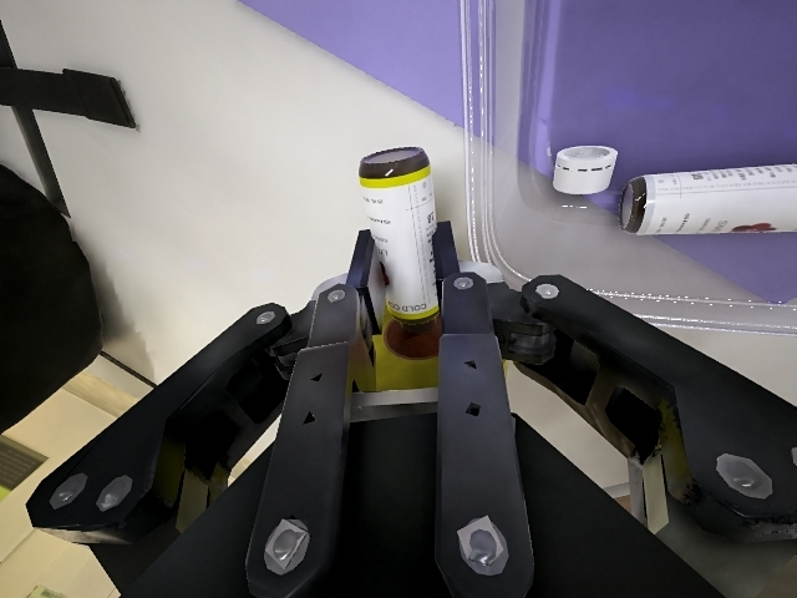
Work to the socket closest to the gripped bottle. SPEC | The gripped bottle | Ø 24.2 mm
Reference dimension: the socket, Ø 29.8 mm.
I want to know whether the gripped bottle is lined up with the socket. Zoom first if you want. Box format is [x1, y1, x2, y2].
[270, 70, 580, 380]
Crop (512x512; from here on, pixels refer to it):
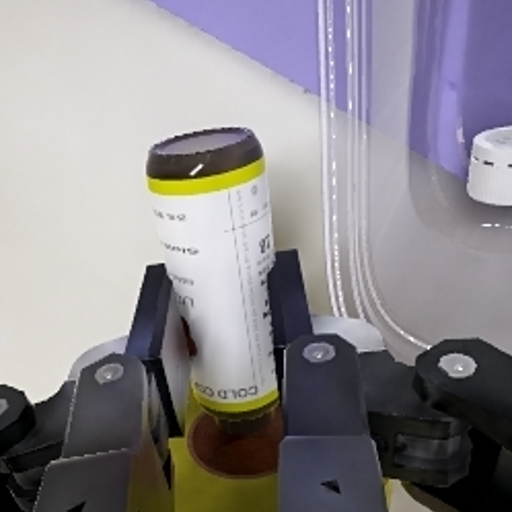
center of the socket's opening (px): [246, 433]
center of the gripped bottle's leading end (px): [244, 414]
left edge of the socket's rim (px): [191, 440]
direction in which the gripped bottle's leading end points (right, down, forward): [0.16, 0.81, 0.57]
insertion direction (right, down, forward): [0.14, 0.79, 0.60]
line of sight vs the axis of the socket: 47°
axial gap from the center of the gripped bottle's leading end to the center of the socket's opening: 3 mm
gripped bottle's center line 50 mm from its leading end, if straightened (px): [220, 240]
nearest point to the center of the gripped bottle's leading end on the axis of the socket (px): [245, 424]
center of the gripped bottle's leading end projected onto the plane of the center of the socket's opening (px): [245, 423]
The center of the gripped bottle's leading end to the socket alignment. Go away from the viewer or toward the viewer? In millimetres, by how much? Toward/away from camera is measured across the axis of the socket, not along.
toward, 4 mm
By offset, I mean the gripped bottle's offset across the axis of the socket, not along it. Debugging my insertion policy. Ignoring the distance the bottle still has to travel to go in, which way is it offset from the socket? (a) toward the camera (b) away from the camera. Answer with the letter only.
b
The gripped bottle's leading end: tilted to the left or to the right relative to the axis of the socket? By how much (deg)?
right, 1°
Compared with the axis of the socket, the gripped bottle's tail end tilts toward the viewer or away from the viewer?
away
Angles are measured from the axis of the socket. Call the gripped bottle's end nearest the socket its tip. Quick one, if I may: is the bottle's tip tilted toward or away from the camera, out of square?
Toward
